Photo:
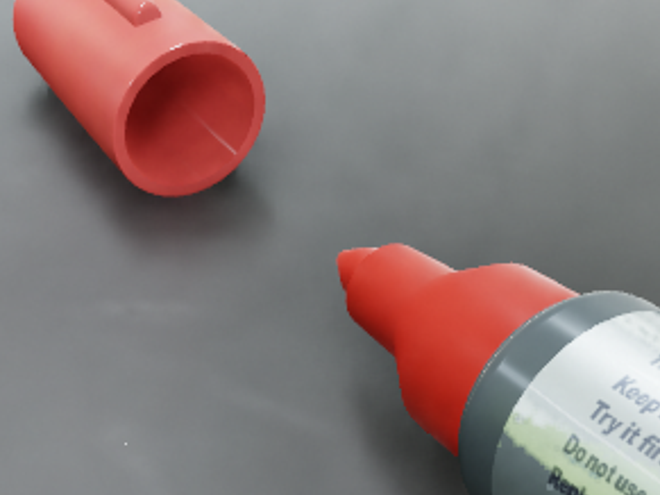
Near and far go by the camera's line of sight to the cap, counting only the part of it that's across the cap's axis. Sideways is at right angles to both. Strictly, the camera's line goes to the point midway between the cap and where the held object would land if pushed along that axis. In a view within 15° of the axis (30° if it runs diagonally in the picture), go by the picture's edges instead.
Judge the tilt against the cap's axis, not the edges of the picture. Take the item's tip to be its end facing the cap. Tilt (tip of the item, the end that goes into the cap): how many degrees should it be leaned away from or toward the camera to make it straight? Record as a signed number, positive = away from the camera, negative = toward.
-5°
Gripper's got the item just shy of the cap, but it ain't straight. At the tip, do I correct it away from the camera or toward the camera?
Toward
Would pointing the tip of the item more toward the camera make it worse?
No
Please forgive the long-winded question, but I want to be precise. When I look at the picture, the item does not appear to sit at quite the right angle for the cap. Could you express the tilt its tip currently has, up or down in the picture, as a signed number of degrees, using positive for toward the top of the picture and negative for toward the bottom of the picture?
-6°
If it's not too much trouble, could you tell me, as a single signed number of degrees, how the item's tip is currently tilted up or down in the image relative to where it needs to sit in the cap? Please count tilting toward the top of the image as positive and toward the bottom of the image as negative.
-6°
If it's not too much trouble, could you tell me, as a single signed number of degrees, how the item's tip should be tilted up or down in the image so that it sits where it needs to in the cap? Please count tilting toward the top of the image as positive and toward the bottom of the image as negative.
+6°
